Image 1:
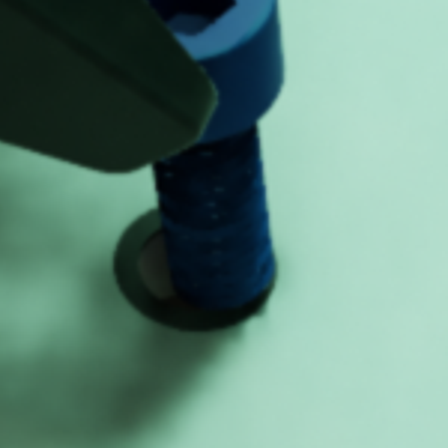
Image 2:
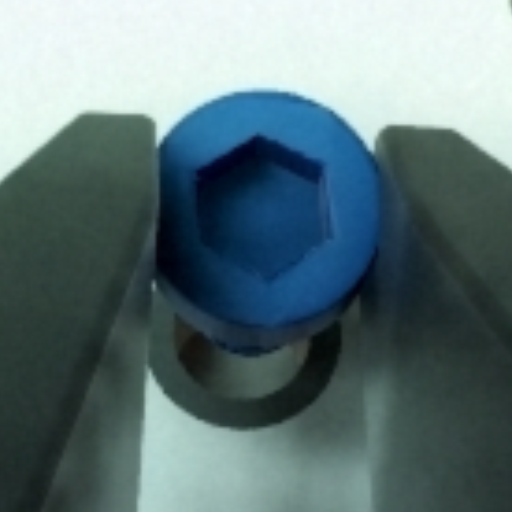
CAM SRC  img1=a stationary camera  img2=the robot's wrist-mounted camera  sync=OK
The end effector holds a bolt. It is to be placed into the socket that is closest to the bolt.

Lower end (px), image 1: (222, 272)
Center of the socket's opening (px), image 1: (195, 264)
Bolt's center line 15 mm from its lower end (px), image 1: (203, 135)
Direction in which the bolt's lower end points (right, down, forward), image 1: [0.12, 0.69, 0.72]
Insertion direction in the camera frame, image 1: [-0.04, 0.63, 0.78]
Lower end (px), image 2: (250, 293)
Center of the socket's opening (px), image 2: (241, 333)
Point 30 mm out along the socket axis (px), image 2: (261, 147)
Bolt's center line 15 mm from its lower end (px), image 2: (256, 251)
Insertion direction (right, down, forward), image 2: [0.00, 0.44, 0.90]
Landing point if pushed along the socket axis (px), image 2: (250, 298)
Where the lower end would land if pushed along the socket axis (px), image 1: (221, 279)
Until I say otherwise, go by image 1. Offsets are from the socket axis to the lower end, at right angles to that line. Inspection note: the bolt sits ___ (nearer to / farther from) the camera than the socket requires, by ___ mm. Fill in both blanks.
Nearer to, 1.2 mm
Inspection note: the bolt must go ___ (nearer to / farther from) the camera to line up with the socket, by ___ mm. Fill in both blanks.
Farther from, 1.2 mm
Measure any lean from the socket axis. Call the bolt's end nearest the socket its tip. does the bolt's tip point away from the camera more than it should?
no
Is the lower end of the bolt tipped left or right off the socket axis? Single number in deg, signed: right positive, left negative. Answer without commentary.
10
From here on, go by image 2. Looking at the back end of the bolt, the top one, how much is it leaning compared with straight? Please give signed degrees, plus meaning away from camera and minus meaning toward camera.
-10°
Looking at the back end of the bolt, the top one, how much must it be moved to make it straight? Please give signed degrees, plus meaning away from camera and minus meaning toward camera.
+10°
